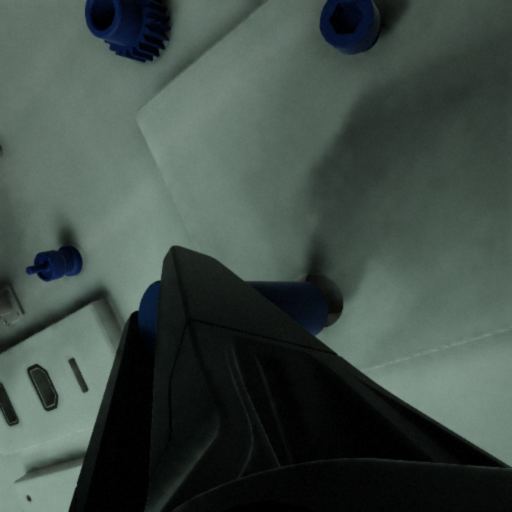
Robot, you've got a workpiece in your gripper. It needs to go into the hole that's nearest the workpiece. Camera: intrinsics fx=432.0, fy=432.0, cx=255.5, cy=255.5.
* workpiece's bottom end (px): (305, 309)
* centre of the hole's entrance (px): (315, 300)
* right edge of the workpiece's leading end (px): (329, 314)
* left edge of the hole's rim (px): (288, 296)
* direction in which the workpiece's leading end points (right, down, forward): [0.68, 0.05, 0.73]
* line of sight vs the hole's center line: 26°
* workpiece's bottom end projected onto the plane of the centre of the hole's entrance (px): (315, 301)
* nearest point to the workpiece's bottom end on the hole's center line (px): (305, 308)
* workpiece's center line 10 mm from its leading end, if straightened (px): (292, 320)
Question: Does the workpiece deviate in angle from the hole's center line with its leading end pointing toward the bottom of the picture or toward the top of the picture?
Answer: down
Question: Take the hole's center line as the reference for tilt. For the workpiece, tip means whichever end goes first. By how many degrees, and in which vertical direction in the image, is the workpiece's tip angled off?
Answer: 12° down
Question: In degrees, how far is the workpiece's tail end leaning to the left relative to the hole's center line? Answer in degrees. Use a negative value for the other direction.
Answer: 17
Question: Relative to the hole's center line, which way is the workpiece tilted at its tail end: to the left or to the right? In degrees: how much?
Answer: left, 17°
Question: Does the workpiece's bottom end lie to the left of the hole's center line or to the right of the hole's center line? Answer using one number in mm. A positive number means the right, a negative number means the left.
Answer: 0.0
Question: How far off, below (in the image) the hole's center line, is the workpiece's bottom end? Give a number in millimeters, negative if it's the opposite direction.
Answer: 0.2
